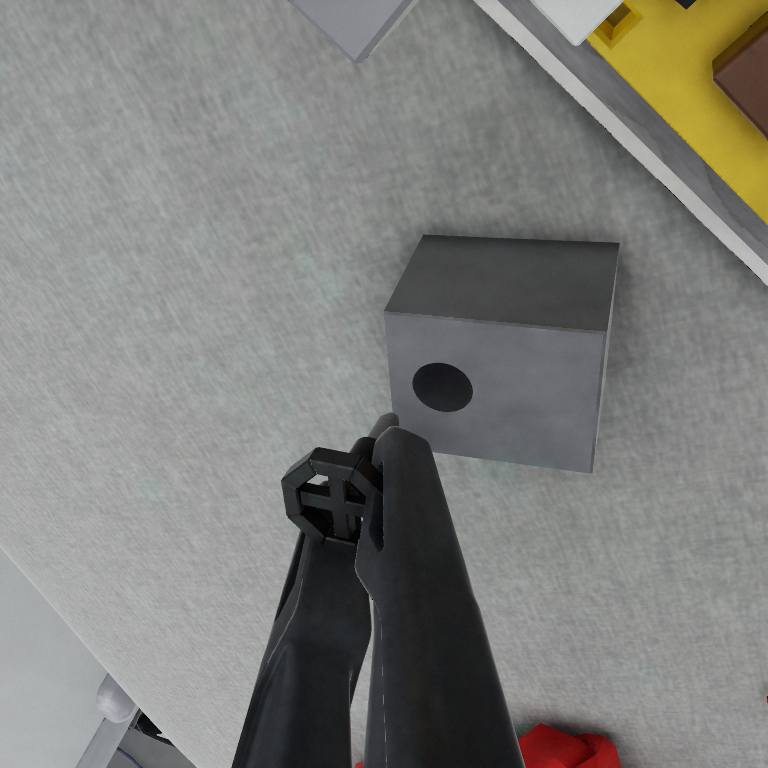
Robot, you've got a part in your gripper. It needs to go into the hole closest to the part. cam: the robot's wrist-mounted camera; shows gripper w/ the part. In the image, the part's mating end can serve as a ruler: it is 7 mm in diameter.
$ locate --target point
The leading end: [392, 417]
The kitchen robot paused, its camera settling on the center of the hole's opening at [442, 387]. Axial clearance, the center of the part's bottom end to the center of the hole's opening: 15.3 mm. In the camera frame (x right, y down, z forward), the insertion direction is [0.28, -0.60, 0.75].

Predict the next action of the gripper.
Tilt the part's rear end 5.3° right and 2.1° away from the camera, pivoting on its leading end. Shift the part 7.0 mm right. Then slide it straight in.
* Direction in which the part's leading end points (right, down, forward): [0.35, -0.54, 0.77]
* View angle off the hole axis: 39.9°
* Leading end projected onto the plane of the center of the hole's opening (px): [412, 370]
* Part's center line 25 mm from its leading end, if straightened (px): [353, 509]
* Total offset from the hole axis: 7.1 mm
